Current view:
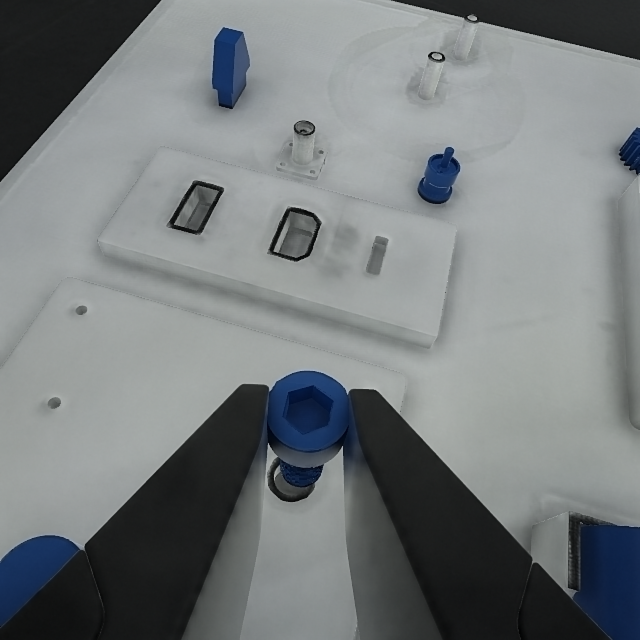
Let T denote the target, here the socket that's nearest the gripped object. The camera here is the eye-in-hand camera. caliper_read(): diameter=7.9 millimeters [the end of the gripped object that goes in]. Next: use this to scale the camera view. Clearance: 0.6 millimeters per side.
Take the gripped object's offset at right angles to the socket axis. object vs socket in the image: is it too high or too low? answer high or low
low
